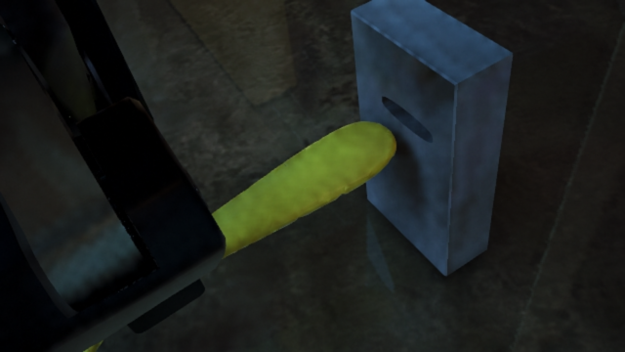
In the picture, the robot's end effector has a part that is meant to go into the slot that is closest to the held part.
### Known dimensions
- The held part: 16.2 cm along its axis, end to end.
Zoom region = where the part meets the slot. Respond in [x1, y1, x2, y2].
[170, 20, 500, 350]
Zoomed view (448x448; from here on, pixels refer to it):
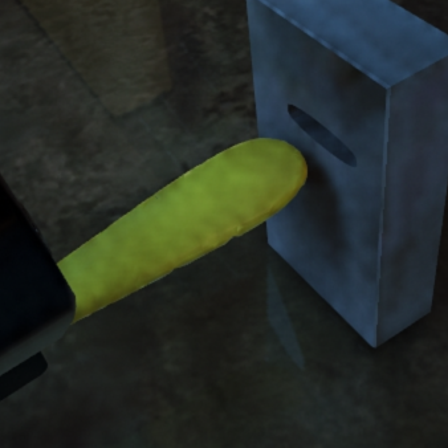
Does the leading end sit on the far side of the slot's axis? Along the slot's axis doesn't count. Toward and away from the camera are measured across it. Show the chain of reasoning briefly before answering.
Leading end at (297, 150), slot at (320, 134)
Gap along the axis ≈ 2.1 mm
Pushed straight in, it lands at (305, 146)
Its miss has a component of 19.3 px to the far side
Scale that way ≈ 2.1 px/mm
Offset = 19.3 / 2.1 = 9.2 mm
Answer: Yes
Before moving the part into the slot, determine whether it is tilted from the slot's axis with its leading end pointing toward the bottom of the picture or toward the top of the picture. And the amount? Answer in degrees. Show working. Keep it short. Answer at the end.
Leading end at (297, 150)
50 mm back along its center line: (106, 273)
If it were straight, that would be at (101, 258)
The difference has a component of 16.0 px toward the bottom of the picture
At about 4.84 px/mm, that's 16.0 / 4.84 = 3.3 mm
Its tail end leans asin(3.3 / 50) = 4° that way, so its leading end points toward the top of the picture
Answer: Up, 4°
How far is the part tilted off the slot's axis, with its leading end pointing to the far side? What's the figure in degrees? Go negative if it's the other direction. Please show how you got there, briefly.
Leading end at (297, 150)
50 mm back along its center line: (106, 273)
If it were straight, that would be at (101, 258)
The difference has a component of 4.7 px to the far side
At about 0.87 px/mm, that's 4.7 / 0.87 = 5.4 mm
Its tail end leans asin(5.4 / 50) = 6° that way, so its leading end points to the near side
Answer: -6
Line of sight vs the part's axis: 71°
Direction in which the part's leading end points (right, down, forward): [0.83, -0.53, 0.19]
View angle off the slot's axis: 63°
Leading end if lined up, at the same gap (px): (312, 139)
